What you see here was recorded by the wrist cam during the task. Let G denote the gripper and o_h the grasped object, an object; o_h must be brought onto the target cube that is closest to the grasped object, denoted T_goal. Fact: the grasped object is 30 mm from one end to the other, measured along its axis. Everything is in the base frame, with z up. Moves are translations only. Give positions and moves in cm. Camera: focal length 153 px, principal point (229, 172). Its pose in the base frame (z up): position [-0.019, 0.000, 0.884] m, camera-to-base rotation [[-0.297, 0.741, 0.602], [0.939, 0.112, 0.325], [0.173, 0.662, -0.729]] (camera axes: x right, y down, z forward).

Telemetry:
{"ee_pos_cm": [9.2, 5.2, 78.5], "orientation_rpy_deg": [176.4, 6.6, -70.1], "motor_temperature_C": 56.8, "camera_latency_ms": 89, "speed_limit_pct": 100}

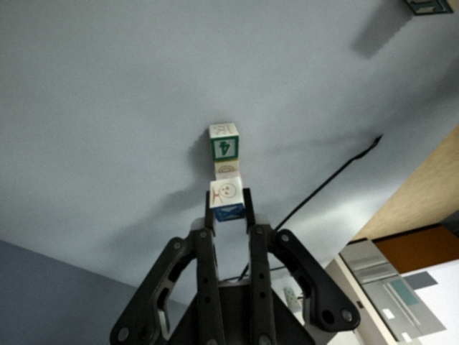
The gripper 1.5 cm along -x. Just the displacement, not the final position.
[-1.5, 0.0, 0.0]

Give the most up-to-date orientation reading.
[176.4, 6.6, -70.1]
